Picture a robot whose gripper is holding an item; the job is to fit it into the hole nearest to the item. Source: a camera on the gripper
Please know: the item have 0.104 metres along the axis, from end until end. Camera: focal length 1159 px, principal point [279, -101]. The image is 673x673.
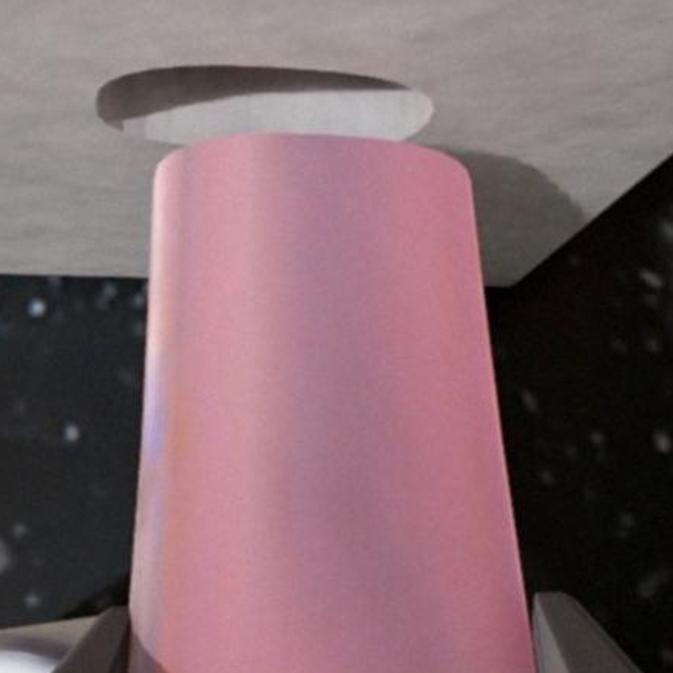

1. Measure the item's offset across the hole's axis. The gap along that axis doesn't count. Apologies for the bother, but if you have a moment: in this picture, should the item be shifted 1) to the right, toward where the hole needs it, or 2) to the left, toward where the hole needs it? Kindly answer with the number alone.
2
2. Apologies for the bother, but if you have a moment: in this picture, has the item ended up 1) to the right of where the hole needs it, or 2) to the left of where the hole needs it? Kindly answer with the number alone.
1
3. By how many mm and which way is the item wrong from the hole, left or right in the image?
5.4 mm right
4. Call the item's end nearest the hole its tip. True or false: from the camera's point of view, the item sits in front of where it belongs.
True
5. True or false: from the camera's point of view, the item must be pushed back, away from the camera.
True
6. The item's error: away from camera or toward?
Toward the camera.
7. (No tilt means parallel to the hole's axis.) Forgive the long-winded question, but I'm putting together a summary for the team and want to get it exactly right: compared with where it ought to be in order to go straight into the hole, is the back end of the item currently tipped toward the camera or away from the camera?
Toward
